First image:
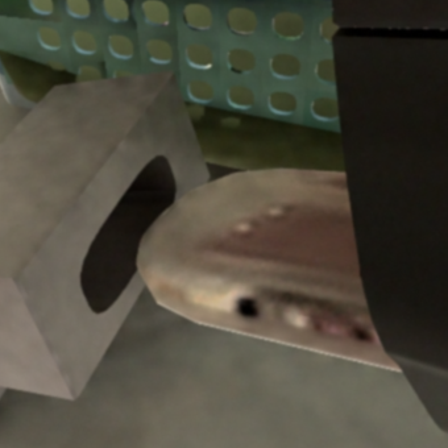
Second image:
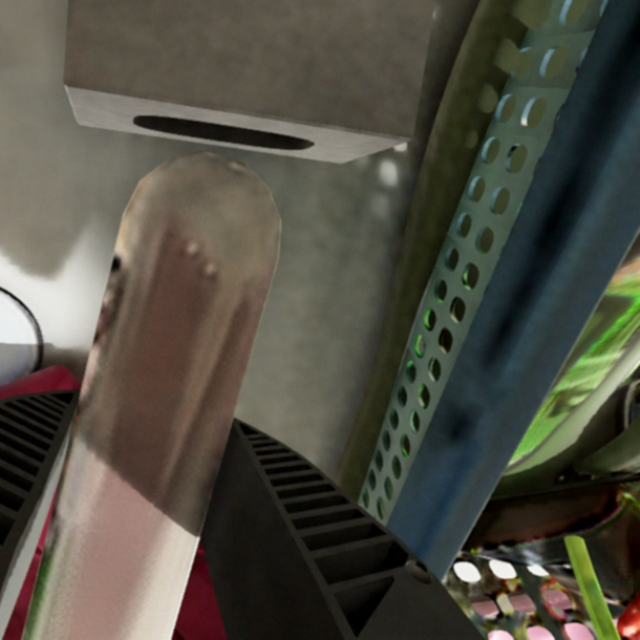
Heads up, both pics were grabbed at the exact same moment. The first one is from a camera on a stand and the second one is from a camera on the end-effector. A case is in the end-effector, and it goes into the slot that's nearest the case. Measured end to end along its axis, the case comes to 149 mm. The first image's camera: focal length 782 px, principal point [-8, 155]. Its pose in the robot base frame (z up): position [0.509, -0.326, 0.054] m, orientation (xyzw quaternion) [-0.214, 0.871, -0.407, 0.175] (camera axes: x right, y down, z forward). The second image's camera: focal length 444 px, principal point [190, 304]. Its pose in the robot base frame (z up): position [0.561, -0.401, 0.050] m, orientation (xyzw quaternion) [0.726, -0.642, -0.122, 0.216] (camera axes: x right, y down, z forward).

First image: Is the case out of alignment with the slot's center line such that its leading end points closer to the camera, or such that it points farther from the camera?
Farther

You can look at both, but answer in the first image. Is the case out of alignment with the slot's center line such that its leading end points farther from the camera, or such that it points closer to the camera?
Farther

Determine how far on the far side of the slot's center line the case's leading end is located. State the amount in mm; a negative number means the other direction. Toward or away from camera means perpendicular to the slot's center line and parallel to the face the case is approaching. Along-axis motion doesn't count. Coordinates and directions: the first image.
0
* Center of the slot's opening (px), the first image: [132, 229]
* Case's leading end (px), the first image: [156, 228]
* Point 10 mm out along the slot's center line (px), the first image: [184, 230]
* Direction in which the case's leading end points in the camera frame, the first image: [-0.67, -0.05, 0.74]
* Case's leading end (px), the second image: [223, 158]
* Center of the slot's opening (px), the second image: [224, 134]
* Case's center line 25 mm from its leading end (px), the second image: [192, 276]
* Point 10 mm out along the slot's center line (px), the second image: [219, 184]
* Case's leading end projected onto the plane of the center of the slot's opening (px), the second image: [225, 134]
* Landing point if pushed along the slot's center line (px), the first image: [133, 228]

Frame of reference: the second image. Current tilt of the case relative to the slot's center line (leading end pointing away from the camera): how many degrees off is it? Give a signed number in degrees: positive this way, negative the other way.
1

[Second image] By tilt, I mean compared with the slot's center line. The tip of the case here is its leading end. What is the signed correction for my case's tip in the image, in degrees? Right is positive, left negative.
-9°

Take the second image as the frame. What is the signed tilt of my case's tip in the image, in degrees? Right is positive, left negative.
9°
